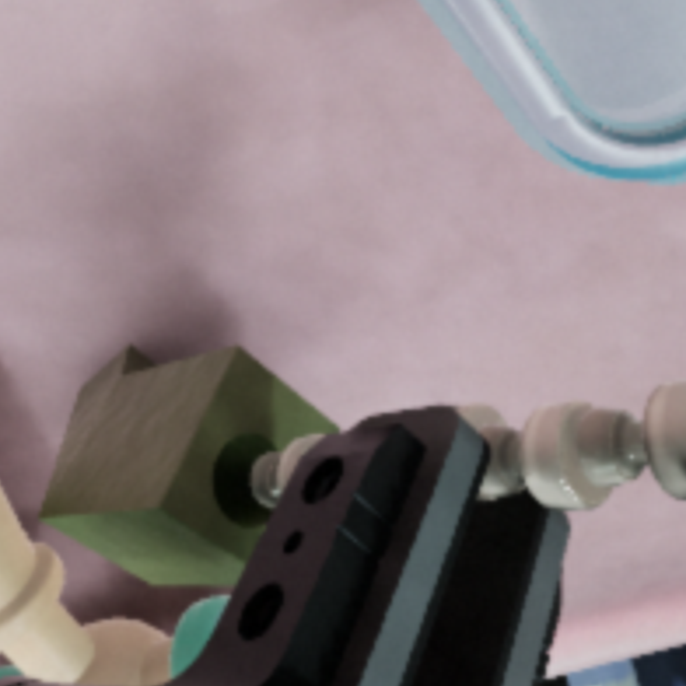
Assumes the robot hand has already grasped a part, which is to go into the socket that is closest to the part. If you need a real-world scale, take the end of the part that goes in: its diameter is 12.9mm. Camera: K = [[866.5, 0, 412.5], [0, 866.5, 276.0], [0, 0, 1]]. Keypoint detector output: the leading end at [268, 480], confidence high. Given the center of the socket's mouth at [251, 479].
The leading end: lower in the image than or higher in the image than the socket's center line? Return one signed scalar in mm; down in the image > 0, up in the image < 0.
0.4
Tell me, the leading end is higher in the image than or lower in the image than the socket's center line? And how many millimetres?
Lower, 0.4 mm
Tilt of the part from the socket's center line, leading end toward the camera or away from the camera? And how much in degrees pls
Away, 3.7 deg
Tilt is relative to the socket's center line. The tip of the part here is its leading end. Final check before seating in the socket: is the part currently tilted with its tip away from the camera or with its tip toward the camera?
It is tilted with its tip 3.7° away from the camera.
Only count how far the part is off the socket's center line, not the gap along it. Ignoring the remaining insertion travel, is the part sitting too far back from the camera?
Yes.
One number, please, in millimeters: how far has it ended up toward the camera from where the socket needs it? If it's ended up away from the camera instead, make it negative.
-1.8 mm
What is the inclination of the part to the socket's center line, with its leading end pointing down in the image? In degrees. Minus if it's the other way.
-0.5
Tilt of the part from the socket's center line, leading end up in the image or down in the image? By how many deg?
Up, 0.5 deg
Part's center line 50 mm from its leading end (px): [493, 460]
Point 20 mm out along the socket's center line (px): [331, 471]
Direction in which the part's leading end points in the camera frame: [-0.70, 0.21, 0.68]
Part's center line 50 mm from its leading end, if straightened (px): [508, 454]
